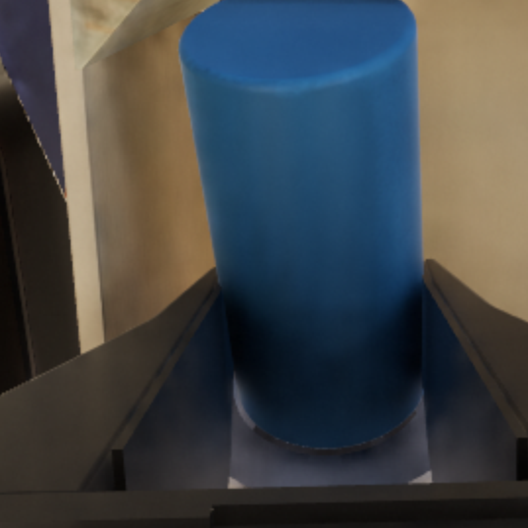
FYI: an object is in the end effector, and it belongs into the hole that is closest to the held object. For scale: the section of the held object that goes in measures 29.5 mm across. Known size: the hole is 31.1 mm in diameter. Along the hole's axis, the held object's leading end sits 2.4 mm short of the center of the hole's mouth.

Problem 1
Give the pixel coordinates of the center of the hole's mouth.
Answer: (330, 379)
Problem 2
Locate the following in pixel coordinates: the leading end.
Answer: (332, 382)
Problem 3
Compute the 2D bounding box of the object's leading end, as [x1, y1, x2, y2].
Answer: [238, 322, 426, 452]
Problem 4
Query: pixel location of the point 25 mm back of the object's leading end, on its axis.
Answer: (318, 255)
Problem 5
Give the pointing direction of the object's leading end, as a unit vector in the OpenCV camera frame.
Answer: [0.10, 0.78, 0.62]
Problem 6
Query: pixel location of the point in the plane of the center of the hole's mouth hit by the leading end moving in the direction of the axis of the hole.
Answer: (333, 393)
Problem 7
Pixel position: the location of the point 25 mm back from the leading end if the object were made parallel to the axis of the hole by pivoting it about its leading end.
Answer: (319, 262)
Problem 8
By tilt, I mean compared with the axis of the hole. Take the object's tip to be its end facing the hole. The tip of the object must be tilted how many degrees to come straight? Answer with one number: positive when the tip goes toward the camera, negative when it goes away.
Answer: -4°
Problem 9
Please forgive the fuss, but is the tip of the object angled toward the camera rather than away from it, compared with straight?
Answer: Yes
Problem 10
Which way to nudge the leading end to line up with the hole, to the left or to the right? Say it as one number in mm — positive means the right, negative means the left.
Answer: -0.2
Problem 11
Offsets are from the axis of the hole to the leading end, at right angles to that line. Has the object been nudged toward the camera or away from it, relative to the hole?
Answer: Toward it
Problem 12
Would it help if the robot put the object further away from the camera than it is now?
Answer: Yes
